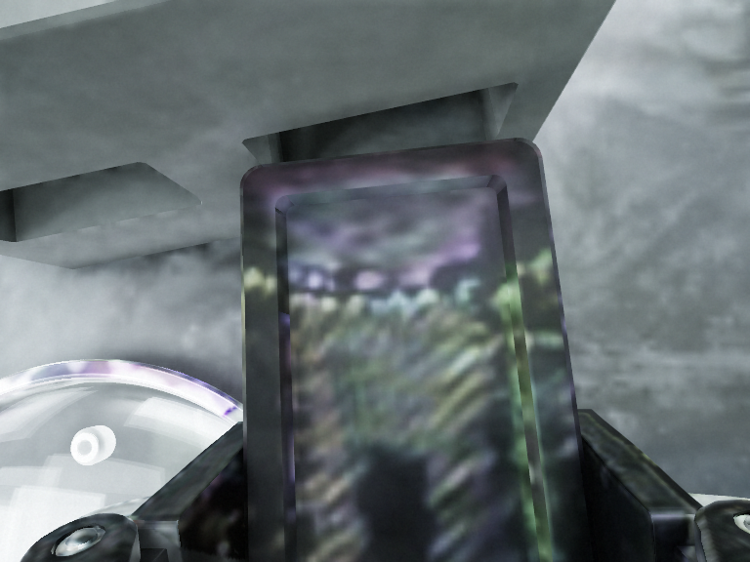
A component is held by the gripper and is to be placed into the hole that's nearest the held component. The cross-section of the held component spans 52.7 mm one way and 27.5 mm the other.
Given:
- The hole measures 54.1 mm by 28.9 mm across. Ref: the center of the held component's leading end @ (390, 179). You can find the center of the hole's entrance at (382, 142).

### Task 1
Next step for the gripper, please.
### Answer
Swing the component's rear end 6° right and 3° to the far side, pivoting on its leading end. Move the component 7.3 mm to the far side. Then push it straight in.
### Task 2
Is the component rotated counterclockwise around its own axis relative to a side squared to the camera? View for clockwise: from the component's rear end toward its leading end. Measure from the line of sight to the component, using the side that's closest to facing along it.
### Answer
yes
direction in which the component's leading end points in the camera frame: [-0.06, -0.98, 0.18]
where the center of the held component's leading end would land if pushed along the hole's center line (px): (380, 127)
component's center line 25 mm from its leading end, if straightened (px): (413, 301)
